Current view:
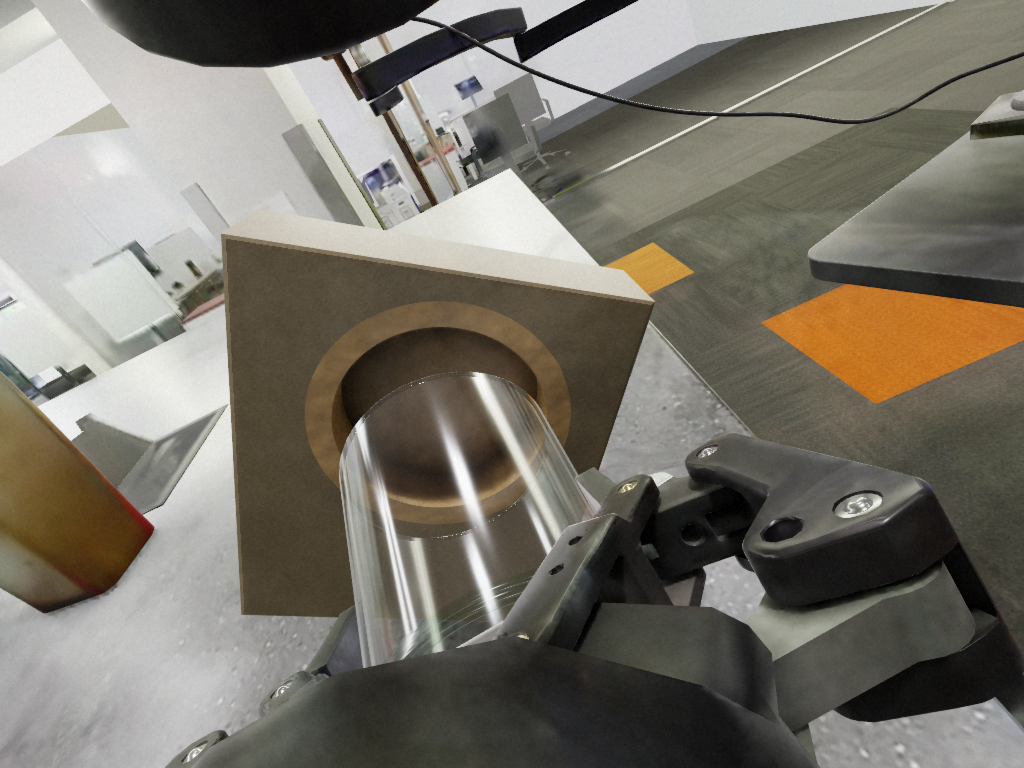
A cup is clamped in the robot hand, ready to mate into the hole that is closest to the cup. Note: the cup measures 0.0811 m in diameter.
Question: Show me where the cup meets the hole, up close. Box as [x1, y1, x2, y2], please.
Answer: [170, 220, 610, 660]
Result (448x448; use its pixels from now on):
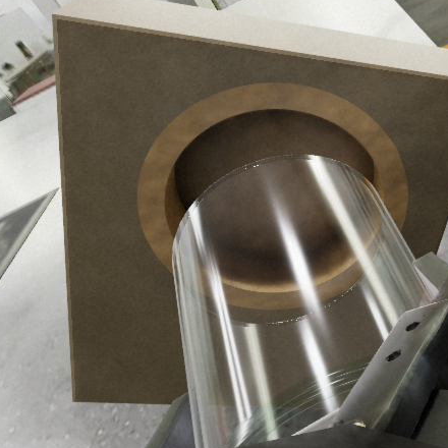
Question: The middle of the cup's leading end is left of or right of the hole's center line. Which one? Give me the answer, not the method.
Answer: right
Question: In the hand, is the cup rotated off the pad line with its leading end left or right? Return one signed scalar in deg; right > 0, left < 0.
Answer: 1
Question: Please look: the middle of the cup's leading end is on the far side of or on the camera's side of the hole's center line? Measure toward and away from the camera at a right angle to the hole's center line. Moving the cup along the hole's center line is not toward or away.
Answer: far side
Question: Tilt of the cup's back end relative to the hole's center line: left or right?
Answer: right
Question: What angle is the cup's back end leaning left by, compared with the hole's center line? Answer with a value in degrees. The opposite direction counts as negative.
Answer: -11
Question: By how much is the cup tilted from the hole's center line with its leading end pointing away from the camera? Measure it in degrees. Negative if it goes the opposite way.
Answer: -3
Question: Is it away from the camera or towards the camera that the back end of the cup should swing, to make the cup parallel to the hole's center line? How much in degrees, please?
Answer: towards, 3 deg
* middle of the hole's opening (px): [277, 209]
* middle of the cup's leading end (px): [284, 246]
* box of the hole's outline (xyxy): [164, 109, 383, 292]
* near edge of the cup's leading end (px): [284, 153]
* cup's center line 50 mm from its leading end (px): [319, 348]
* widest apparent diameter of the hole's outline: 219 px
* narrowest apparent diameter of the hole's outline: 182 px
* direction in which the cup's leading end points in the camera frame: [-0.31, -0.51, 0.80]
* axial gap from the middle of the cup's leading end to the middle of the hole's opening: 8.9 mm
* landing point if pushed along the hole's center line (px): [283, 232]
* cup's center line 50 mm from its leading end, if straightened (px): [287, 347]
